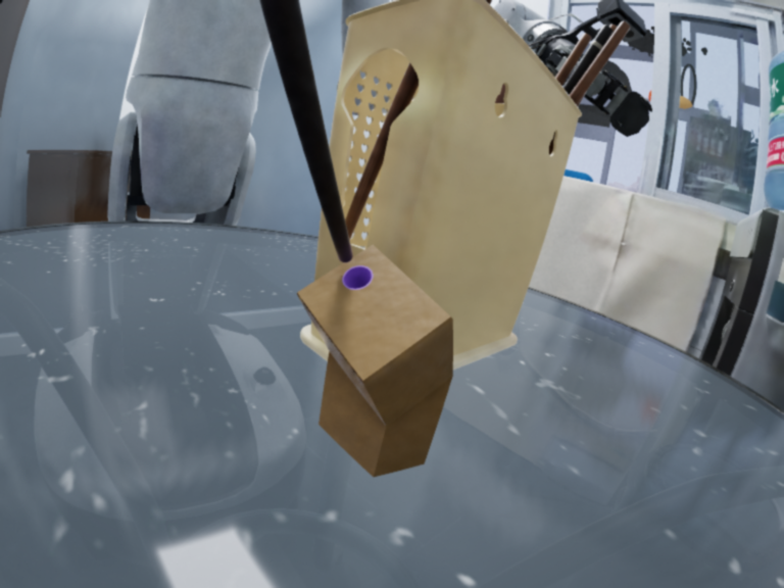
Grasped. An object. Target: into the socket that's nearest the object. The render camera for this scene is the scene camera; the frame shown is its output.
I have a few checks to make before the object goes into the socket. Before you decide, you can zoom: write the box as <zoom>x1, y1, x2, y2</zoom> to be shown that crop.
<zoom>250, 140, 410, 300</zoom>
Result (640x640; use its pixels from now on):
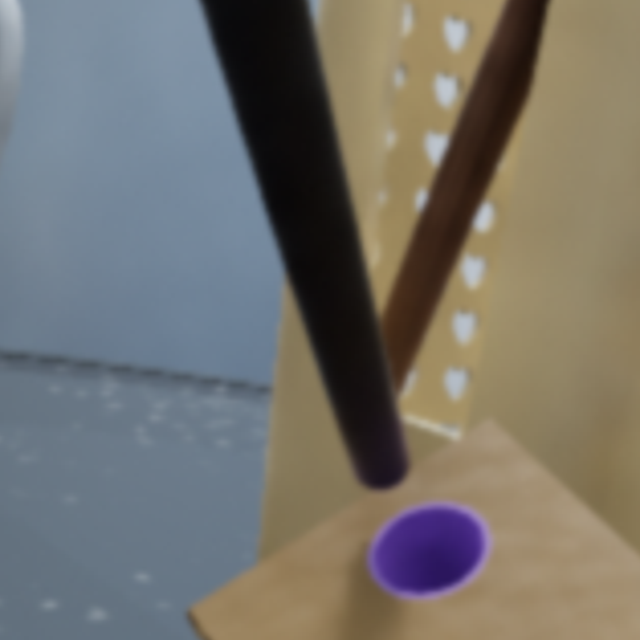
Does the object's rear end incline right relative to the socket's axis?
Yes
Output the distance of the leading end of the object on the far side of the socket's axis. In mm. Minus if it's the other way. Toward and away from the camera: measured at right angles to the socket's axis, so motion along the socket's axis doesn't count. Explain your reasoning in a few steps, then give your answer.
Leading end at (383, 473), socket at (429, 549)
Gap along the axis ≈ 2.7 mm
Pushed straight in, it lands at (394, 502)
Its miss has a component of 55.7 px away from the camera
Scale that way ≈ 11.93 px/mm
Offset = 55.7 / 11.93 = 4.7 mm
So: 4.7
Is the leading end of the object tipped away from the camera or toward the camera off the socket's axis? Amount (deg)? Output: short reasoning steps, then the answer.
If it were straight, the object would be seen about 46° from end-on
It's seen about 38° from end-on
Its rear end leans 46 - 38 = 8° toward the camera, so its leading end points away from the camera
So: Away, 8°
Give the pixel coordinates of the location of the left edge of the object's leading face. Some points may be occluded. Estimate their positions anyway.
(355, 482)
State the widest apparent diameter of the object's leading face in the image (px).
60 px
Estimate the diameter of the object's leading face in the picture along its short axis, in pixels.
47 px
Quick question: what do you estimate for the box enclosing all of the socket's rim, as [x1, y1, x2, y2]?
[375, 507, 484, 593]
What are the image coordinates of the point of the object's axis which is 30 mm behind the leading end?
(278, 86)
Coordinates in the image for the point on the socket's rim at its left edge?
(376, 567)
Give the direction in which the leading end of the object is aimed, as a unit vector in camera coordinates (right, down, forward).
[0.06, 0.51, 0.86]
